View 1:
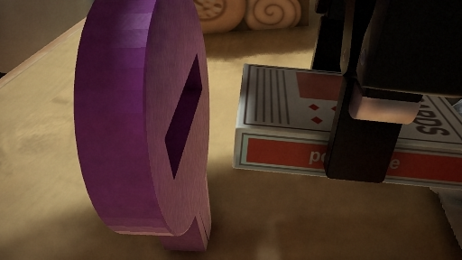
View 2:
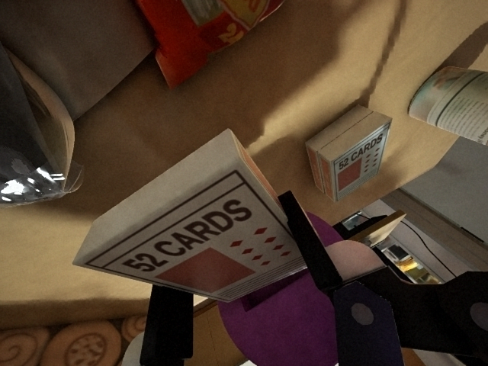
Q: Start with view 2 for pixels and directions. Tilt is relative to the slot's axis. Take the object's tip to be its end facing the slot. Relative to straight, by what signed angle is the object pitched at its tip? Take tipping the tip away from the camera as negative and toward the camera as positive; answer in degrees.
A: +7°

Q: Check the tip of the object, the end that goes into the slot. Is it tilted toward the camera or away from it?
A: Toward the camera

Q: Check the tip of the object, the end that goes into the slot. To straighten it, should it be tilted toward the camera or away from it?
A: Away from it

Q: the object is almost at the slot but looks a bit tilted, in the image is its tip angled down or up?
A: its tip is angled down.

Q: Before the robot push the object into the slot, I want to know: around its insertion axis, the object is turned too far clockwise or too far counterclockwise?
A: Too far clockwise

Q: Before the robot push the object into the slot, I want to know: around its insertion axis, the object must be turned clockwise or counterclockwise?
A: Counterclockwise
